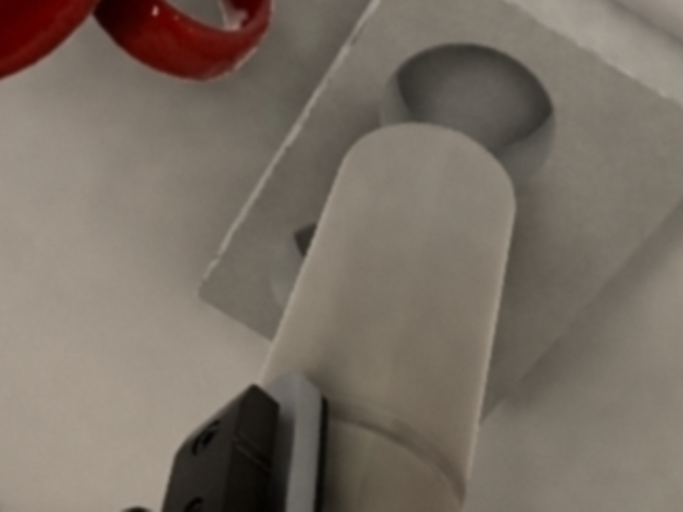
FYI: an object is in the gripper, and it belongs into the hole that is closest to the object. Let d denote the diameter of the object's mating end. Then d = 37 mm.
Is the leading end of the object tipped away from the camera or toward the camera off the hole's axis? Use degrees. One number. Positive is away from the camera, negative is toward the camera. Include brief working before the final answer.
Leading end at [427, 186]
50 mm back along its center line: [372, 384]
If it were straight, that would be at [380, 351]
The difference has a component of 36.8 px away from the camera
At about 4.45 px/mm, that's 36.8 / 4.45 = 8.3 mm
Its back end leans asin(8.3 / 50) = 10° that way, so its leading end points toward the camera
=> -10

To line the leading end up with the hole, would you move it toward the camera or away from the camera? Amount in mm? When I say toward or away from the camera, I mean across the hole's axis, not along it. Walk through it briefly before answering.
Leading end at [427, 186], hole at [465, 122]
Gap along the axis ≈ 11.6 mm
Pushed straight in, it lands at [436, 157]
Its miss has a component of 41.3 px away from the camera
Scale that way ≈ 3.94 px/mm
Offset = 41.3 / 3.94 = 10.5 mm
=> toward, 10.5 mm

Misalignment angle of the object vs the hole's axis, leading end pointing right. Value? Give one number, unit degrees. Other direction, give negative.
0

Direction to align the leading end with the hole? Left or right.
right

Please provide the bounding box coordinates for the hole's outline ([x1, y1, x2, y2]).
[379, 42, 555, 197]

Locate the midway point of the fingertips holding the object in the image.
[345, 497]

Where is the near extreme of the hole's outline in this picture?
[486, 46]

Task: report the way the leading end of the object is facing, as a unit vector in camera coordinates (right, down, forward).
[0.25, -0.54, 0.80]

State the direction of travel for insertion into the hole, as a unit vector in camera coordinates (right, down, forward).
[0.23, -0.40, 0.89]

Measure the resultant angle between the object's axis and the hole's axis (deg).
10°
